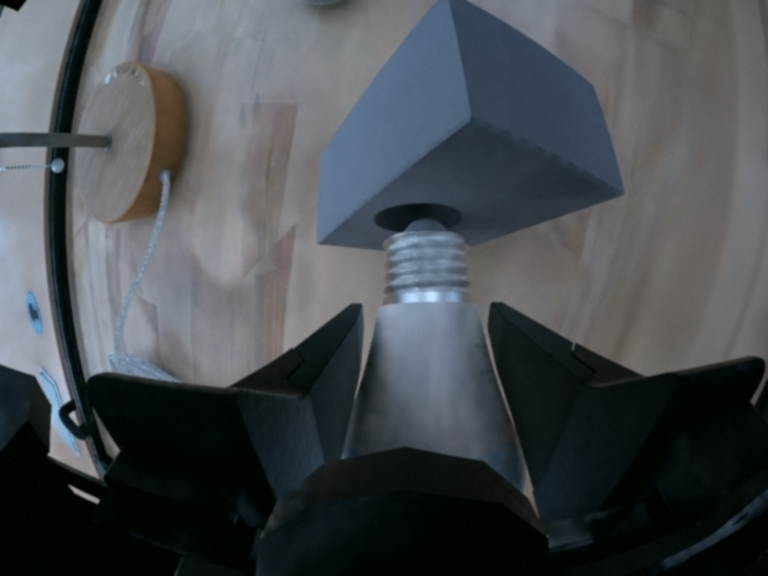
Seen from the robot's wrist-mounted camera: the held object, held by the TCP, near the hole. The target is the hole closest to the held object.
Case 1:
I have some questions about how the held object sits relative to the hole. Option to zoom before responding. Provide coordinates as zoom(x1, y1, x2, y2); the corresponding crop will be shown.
zoom(280, 150, 620, 490)
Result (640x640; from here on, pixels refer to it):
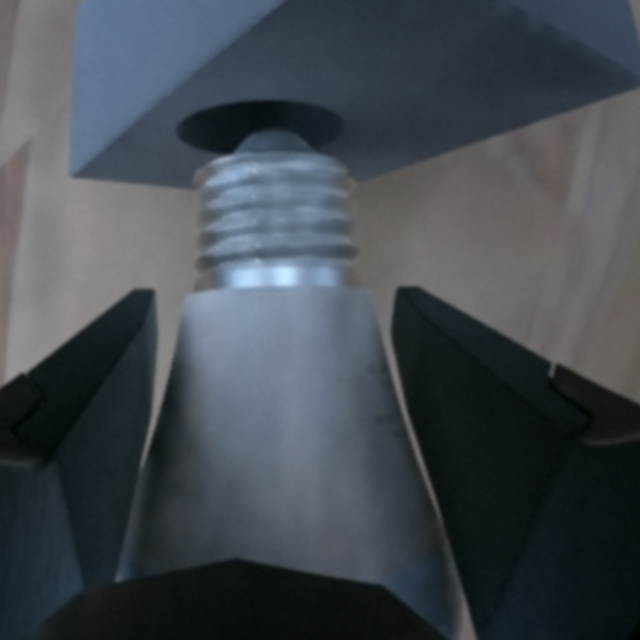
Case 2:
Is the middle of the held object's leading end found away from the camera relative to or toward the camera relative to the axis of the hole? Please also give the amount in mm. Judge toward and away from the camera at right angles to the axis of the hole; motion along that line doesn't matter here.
0.5 mm away
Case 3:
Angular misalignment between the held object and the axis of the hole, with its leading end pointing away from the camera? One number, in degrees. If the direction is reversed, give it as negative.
+1
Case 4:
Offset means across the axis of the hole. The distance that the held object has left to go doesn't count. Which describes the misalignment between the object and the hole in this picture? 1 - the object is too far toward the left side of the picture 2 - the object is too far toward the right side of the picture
2
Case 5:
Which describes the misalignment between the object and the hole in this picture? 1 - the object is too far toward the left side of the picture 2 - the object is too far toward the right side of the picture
2
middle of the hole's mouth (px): (260, 131)
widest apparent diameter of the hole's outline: 169 px
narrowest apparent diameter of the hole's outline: 55 px
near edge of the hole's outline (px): (258, 100)
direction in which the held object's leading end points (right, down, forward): [-0.01, -0.99, 0.16]
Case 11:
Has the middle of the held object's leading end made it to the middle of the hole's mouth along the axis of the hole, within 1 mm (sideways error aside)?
yes
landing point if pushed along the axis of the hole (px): (272, 131)
